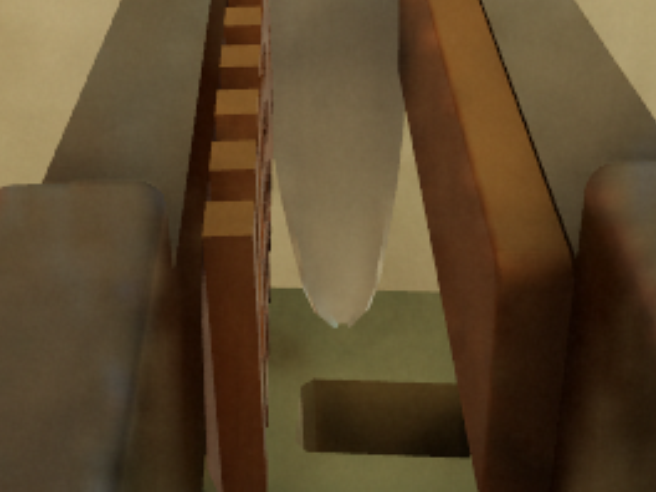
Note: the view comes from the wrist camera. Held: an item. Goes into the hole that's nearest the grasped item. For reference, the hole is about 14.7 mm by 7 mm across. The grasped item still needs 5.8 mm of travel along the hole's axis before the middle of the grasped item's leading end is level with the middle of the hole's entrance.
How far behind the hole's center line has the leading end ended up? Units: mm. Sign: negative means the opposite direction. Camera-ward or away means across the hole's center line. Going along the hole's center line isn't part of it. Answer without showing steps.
5

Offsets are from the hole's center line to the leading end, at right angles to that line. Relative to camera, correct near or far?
Near
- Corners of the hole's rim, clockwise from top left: x=301, y=378, x=474, y=384, x=480, y=458, x=293, y=451
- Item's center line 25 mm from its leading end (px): x=333, y=48

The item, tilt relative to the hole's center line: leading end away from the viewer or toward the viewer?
Toward

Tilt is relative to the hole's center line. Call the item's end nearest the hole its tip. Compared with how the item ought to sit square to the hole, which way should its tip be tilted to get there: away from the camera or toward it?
Away from the camera
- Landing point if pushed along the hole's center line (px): x=342, y=367

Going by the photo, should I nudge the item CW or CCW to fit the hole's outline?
Nudge it 8° CW.
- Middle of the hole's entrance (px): x=387, y=416

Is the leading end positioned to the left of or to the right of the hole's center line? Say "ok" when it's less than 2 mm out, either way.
Left
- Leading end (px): x=341, y=316
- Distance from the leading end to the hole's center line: 6 mm
